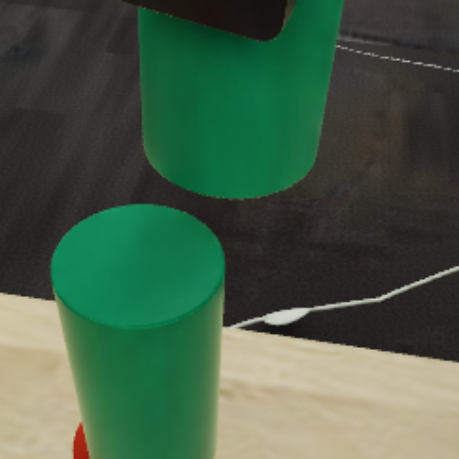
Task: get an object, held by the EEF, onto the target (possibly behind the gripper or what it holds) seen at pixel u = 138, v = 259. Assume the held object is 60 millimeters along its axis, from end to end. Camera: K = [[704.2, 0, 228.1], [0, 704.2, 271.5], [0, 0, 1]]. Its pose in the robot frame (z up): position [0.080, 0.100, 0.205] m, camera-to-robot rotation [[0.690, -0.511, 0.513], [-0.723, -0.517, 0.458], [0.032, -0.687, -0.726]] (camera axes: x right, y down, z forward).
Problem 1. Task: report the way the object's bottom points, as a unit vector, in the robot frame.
[-0.02, 0.01, -1.00]
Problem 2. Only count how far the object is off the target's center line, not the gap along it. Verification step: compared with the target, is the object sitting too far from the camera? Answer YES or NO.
YES
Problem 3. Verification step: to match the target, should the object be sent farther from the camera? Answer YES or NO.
NO
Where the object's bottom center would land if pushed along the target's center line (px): (227, 204)
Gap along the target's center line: 13.5 mm
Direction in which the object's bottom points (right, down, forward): [-0.06, 0.69, 0.72]
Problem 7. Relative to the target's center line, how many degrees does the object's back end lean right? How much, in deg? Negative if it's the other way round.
1.4
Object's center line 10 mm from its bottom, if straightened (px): (232, 93)
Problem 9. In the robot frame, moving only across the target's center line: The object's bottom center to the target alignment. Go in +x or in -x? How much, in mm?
21.1 mm -x
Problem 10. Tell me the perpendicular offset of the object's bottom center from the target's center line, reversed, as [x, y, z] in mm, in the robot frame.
[-21.1, 0.8, 0.0]
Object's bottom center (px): (230, 144)
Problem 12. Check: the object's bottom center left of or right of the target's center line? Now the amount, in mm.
15.9 mm right
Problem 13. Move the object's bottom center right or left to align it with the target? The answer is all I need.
Left
